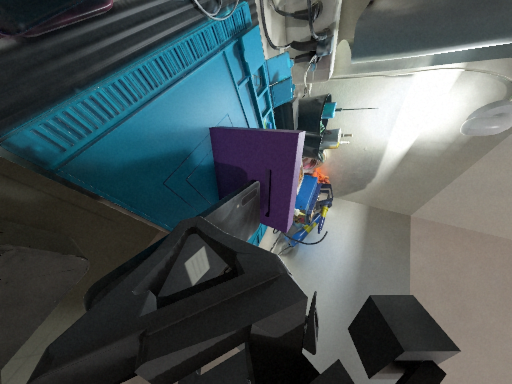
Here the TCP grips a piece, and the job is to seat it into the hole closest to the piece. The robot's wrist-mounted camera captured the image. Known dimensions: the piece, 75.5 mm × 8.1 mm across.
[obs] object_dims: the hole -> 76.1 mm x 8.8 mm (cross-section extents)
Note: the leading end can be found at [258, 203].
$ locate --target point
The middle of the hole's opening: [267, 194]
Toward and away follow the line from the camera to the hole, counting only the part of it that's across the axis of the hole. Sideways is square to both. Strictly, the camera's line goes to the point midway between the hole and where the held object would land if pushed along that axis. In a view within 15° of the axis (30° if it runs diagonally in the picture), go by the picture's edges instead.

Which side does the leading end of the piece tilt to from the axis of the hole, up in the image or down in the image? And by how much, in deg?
0 degrees
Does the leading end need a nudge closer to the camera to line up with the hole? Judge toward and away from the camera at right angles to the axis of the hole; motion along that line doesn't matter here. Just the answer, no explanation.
yes
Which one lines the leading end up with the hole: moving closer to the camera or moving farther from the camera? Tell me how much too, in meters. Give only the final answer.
closer, 0.0081 m
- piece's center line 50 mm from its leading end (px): [235, 225]
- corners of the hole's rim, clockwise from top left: [265, 168], [271, 169], [269, 217], [264, 215]
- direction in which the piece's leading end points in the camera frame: [0.51, -0.41, 0.75]
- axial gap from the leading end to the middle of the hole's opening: 0.0174 m
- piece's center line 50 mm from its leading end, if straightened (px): [234, 224]
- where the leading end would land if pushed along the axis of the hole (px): [264, 197]
